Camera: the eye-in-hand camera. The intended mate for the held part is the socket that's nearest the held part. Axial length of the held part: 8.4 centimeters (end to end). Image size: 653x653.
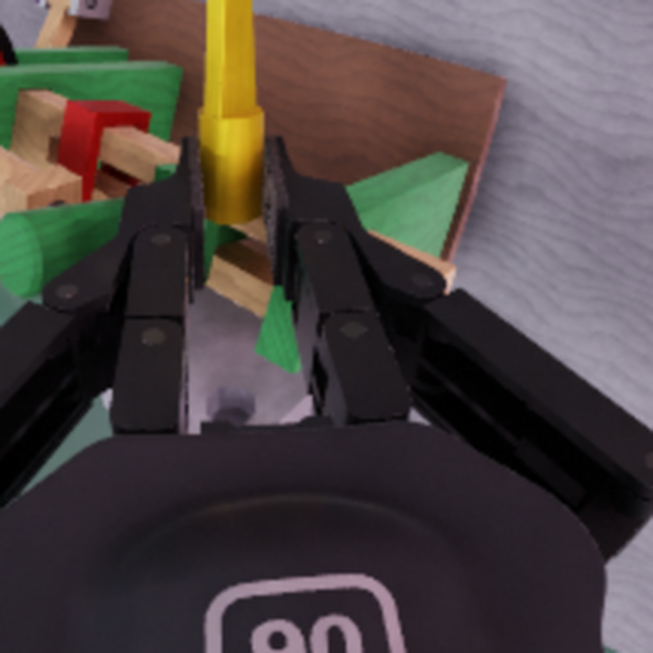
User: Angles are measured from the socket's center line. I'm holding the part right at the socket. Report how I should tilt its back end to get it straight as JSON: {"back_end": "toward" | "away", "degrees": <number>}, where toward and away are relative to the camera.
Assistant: {"back_end": "toward", "degrees": 11.1}
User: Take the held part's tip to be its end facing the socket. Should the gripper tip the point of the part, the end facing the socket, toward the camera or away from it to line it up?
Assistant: Away from it
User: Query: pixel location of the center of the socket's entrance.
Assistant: (230, 405)
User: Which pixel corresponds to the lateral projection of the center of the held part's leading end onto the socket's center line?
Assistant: (230, 219)
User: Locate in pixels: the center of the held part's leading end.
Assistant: (231, 212)
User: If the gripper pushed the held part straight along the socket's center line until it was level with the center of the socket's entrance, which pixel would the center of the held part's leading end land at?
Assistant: (231, 398)
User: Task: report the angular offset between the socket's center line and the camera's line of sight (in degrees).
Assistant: 36.4°
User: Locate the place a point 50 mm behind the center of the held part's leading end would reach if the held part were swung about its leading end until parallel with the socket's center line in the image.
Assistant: (229, 32)
